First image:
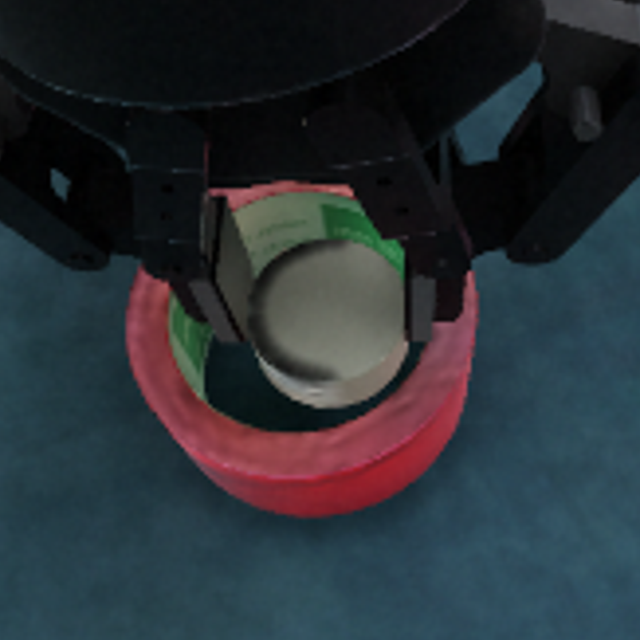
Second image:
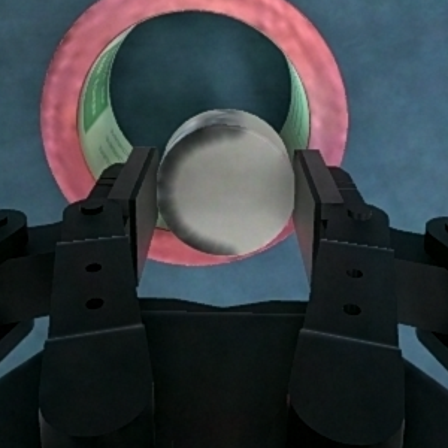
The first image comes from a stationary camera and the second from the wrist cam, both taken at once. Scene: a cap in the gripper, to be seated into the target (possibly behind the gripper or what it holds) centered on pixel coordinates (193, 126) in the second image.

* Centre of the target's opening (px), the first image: [297, 303]
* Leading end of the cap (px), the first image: [332, 337]
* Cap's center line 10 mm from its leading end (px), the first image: [328, 320]
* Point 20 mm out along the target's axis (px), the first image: [287, 269]
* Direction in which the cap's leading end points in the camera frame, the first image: [0.10, 0.40, 0.91]
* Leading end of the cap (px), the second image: [225, 169]
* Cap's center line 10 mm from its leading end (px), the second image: [225, 181]
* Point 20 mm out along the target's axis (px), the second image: [188, 148]
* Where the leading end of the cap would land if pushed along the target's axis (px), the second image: [225, 163]
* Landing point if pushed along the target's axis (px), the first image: [333, 344]
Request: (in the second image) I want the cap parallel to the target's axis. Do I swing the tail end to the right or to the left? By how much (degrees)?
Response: 0°
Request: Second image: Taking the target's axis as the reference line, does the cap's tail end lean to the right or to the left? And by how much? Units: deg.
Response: 0°
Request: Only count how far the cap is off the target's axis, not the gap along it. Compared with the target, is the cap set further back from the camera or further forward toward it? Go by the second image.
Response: Further back
